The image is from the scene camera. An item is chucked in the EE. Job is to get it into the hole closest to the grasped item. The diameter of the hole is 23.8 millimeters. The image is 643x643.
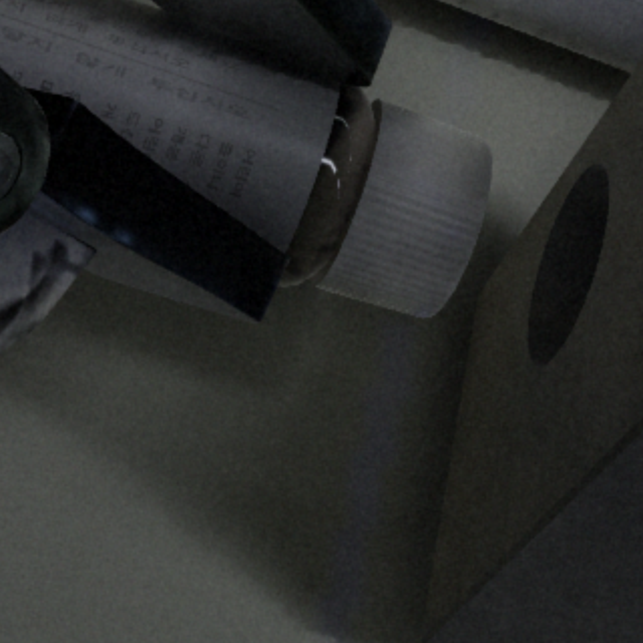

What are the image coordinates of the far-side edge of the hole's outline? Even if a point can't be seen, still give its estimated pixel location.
(542, 255)
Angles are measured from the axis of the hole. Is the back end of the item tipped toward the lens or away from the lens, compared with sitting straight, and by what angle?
Toward the lens, 4°
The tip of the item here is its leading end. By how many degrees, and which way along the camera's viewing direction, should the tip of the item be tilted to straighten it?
4° toward the camera
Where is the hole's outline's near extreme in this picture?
(595, 272)
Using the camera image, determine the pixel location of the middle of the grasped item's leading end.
(457, 228)
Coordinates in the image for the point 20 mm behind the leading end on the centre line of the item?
(287, 172)
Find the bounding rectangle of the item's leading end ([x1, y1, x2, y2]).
[421, 139, 495, 320]
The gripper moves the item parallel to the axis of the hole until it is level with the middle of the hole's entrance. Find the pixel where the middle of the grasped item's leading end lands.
(566, 263)
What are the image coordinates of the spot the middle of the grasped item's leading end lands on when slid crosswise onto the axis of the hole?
(457, 228)
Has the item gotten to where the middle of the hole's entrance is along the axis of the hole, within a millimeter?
No
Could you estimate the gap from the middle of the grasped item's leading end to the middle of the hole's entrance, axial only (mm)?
13
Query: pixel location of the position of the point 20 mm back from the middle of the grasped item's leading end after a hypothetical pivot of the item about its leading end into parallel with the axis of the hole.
(286, 173)
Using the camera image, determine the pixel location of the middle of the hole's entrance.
(566, 263)
